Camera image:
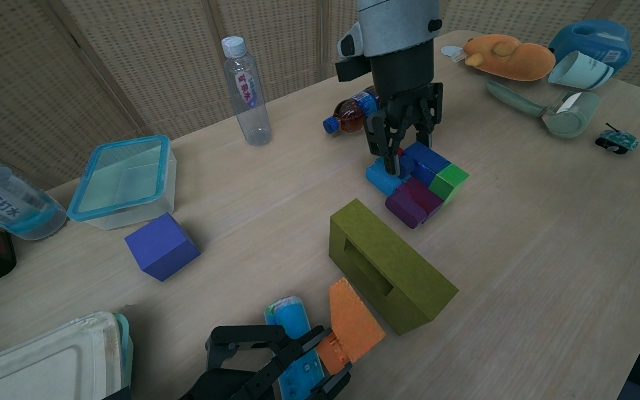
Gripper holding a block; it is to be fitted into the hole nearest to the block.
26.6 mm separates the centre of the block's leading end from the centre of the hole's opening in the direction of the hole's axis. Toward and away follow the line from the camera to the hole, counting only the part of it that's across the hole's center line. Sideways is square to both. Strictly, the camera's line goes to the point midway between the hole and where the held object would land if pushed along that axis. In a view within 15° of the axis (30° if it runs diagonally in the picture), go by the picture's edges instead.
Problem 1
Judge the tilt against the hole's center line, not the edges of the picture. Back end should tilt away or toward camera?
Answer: toward
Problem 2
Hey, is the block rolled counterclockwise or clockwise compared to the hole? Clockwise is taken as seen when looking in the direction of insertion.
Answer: Clockwise
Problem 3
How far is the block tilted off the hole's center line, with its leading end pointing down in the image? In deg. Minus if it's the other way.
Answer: 3
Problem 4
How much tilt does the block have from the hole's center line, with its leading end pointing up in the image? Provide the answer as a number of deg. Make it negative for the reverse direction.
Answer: -3
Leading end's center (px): [362, 304]
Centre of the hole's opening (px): [365, 267]
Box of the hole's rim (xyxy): [343, 237, 394, 296]
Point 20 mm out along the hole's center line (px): [351, 279]
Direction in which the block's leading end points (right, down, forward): [0.82, -0.53, 0.22]
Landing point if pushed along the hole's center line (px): [381, 287]
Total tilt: 8 degrees
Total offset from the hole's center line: 24.9 mm
